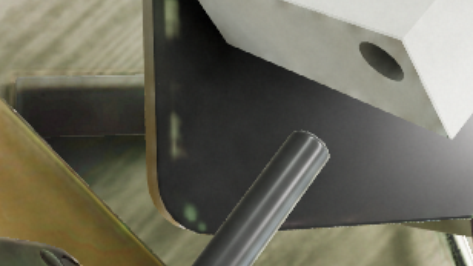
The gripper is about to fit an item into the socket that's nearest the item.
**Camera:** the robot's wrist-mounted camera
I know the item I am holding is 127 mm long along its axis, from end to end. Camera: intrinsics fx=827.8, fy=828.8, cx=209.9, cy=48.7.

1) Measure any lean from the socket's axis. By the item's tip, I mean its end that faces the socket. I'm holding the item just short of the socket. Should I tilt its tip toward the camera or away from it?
Toward the camera.
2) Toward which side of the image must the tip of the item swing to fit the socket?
Right
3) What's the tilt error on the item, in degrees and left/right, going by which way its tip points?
3° left
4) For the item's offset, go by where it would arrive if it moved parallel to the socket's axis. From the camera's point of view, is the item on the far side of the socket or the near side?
The near side
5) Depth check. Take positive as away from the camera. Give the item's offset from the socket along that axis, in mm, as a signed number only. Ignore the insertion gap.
-6.2
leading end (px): [313, 141]
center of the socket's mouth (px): [381, 61]
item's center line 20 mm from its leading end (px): [265, 206]
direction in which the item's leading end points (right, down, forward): [0.59, -0.70, 0.40]
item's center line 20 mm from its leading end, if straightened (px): [259, 205]
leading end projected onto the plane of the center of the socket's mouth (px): [387, 53]
